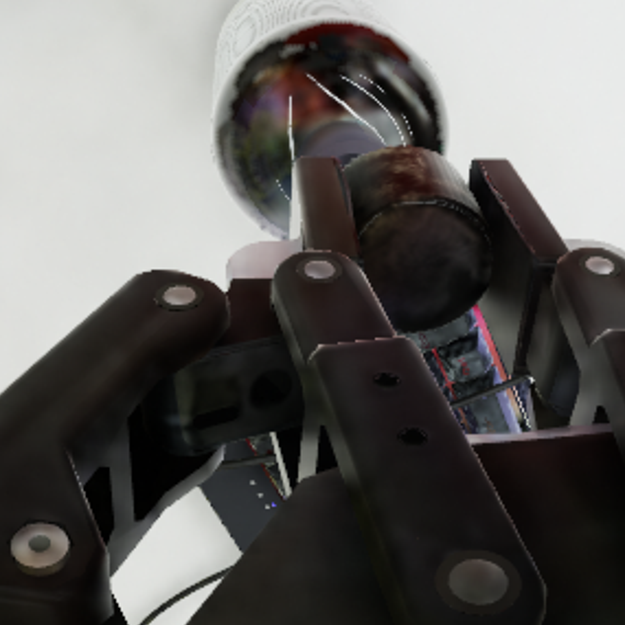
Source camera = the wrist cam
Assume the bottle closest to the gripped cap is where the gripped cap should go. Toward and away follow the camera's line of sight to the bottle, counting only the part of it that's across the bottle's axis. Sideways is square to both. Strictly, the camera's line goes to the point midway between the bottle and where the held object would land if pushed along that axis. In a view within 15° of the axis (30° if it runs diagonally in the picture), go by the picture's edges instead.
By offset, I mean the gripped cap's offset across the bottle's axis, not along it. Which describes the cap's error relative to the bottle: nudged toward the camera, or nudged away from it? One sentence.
It's nudged toward the camera.
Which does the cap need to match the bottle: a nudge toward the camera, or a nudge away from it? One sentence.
It needs a nudge away from the camera.
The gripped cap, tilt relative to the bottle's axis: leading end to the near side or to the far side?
near side
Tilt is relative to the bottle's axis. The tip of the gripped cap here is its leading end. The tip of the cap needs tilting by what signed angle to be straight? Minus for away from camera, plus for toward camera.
-6°
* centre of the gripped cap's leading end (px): [396, 212]
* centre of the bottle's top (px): [353, 191]
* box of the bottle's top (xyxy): [300, 140, 406, 240]
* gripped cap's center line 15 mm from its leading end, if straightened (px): [411, 245]
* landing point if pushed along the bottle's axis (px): [374, 164]
